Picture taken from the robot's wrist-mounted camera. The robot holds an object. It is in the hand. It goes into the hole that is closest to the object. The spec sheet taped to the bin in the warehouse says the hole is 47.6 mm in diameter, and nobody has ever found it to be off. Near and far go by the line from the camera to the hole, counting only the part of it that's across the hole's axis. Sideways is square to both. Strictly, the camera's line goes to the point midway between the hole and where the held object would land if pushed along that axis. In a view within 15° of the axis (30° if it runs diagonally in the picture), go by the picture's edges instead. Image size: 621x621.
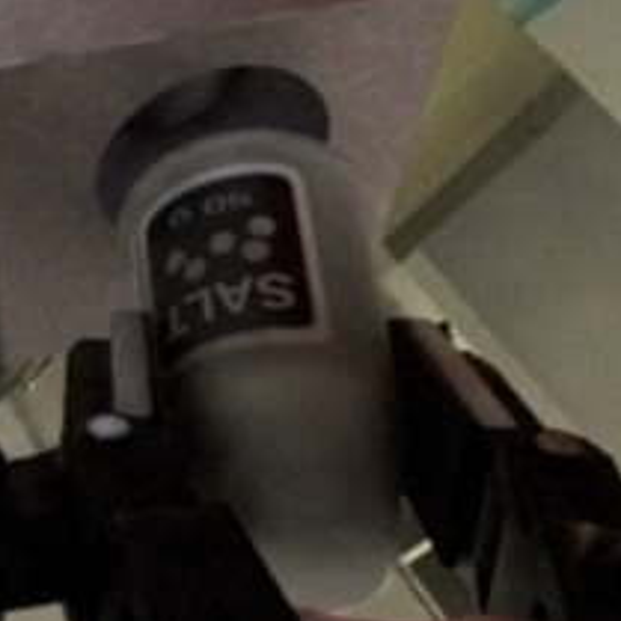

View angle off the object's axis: 44 degrees
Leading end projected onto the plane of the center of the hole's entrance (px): (213, 161)
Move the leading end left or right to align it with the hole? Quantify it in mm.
0 mm
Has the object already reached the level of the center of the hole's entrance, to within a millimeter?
No
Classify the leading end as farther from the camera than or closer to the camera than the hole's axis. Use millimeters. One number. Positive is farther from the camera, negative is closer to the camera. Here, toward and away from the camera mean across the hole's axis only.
0
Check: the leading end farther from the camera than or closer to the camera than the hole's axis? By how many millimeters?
0 mm
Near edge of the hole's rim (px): (174, 83)
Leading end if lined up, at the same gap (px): (242, 224)
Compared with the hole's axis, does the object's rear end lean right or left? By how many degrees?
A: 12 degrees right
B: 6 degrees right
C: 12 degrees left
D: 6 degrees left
C
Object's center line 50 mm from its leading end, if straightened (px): (354, 455)
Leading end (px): (243, 222)
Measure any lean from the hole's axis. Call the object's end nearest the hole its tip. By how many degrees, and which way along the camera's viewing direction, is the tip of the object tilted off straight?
9° away from the camera
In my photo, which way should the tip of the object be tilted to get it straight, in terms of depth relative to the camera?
Toward the camera
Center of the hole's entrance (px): (212, 163)
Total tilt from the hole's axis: 15 degrees
